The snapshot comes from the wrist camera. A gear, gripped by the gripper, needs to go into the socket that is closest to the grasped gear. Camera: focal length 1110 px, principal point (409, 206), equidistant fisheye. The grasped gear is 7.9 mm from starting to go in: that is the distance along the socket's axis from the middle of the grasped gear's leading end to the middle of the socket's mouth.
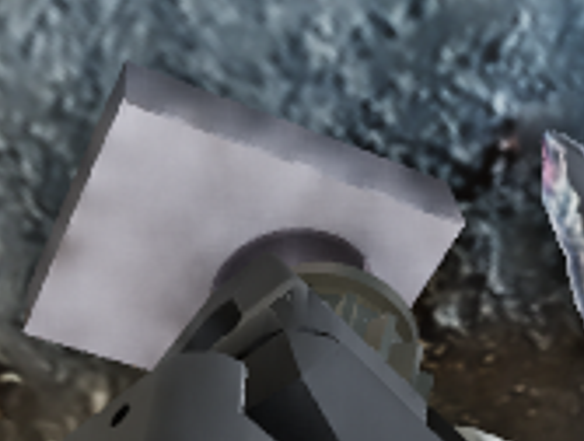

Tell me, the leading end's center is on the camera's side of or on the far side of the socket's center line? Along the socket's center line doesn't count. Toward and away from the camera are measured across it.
Far side
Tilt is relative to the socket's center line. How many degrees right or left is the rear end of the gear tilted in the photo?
21.8° left.
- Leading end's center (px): (335, 325)
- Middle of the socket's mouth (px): (292, 297)
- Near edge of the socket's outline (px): (277, 230)
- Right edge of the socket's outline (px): (374, 279)
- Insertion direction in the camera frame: [-0.21, -0.54, 0.82]
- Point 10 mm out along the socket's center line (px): (299, 331)
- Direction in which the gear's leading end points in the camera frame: [0.17, -0.59, 0.79]
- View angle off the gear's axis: 45.1°
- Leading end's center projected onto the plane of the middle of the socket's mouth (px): (329, 299)
